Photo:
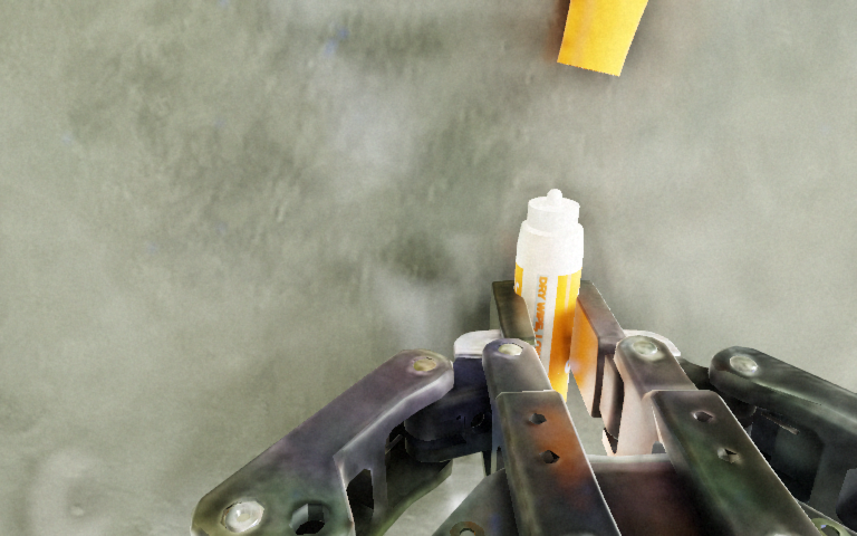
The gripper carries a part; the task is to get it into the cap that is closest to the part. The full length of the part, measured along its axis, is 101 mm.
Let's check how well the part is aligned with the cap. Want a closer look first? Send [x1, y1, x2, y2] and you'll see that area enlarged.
[330, 0, 720, 390]
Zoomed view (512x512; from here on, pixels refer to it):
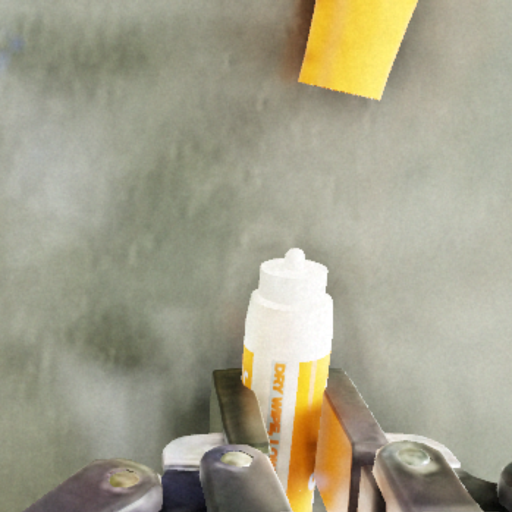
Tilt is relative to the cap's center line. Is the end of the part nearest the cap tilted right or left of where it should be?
left
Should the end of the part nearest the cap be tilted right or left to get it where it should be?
right
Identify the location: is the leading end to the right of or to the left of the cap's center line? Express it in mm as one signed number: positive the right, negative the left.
0.6
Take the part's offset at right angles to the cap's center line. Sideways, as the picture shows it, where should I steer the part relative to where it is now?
Further left
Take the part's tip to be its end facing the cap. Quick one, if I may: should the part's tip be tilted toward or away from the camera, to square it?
Away
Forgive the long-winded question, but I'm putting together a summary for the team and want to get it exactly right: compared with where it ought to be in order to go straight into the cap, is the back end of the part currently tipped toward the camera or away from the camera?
Away
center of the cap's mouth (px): (338, 90)
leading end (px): (295, 248)
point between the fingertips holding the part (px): (273, 408)
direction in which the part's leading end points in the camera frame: [0.00, -0.91, -0.41]
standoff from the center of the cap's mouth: 29.1 mm
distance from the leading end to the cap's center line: 7.4 mm
